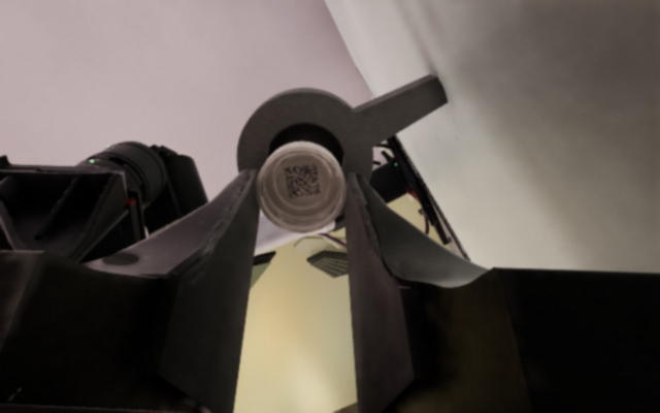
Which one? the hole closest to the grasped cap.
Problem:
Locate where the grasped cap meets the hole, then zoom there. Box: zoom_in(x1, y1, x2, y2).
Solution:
zoom_in(190, 60, 370, 240)
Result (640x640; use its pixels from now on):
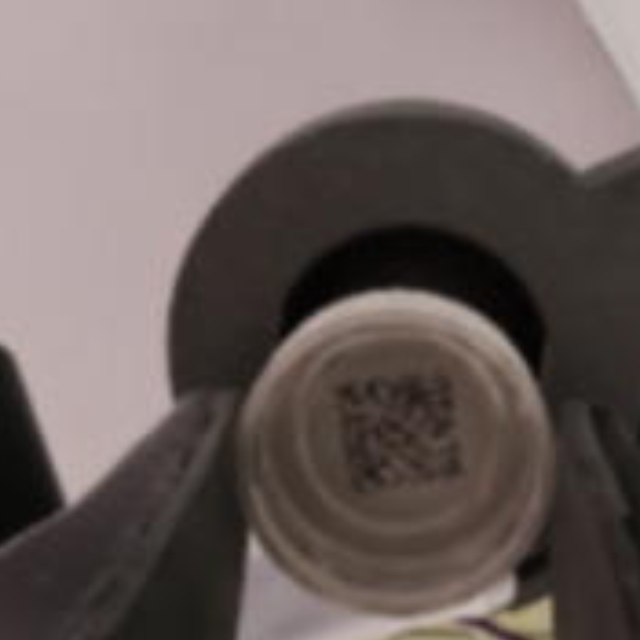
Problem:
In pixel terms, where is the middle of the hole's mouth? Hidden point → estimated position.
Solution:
x=410, y=364
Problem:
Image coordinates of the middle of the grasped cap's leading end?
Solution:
x=399, y=429
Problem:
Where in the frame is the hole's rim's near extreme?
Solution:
x=425, y=225
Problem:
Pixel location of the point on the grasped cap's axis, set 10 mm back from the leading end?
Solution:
x=396, y=457
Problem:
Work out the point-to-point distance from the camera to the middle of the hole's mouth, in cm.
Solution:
17.8 cm
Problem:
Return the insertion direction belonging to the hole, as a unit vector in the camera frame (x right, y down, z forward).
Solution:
[-0.02, -0.38, 0.93]
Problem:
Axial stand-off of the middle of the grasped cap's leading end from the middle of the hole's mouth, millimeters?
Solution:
23.2 mm
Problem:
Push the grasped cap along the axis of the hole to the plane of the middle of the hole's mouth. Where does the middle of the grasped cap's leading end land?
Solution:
x=406, y=365
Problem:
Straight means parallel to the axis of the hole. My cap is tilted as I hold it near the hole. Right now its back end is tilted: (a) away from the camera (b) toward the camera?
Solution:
b
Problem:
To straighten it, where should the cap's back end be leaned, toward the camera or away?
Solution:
It should be leaned away from the camera.
